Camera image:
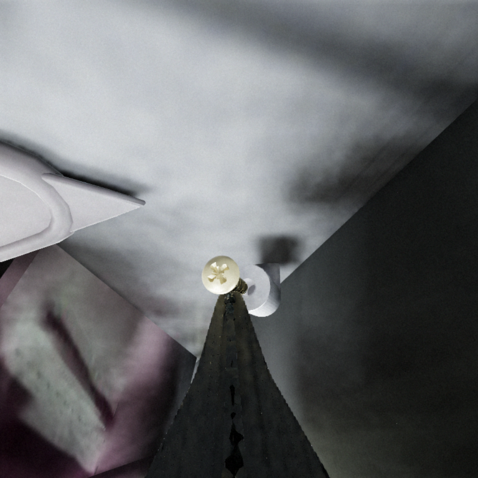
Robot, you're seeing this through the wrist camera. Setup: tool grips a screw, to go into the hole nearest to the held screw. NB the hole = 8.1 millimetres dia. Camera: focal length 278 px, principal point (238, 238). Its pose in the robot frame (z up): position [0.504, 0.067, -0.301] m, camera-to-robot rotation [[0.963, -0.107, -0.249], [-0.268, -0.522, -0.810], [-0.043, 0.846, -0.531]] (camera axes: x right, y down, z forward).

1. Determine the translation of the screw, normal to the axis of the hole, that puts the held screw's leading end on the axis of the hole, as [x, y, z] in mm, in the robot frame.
[-2.7, 0.9, -4.1]
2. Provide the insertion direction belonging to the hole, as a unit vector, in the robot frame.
[0.00, -0.98, -0.22]
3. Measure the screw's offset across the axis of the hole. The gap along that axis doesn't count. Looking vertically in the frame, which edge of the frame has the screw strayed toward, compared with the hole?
The bottom edge
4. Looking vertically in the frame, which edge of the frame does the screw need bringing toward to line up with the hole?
The top edge
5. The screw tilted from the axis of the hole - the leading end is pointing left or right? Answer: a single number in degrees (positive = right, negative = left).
-1.4
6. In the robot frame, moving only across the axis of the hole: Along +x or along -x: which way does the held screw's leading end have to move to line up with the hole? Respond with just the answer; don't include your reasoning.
-x
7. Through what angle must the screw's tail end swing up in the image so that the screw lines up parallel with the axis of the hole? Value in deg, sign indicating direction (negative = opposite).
0.6
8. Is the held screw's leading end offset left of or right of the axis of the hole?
Right
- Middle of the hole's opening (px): (247, 286)
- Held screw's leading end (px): (240, 287)
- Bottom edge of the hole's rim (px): (247, 295)
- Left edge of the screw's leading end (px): (232, 287)
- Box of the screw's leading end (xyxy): [232, 279, 247, 295]
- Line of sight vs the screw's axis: 16.8°
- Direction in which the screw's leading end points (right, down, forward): [0.25, 0.32, 0.91]
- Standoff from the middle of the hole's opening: 22.4 mm
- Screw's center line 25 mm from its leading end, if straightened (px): (218, 274)
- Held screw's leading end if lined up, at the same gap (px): (233, 277)
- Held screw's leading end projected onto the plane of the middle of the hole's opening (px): (253, 295)
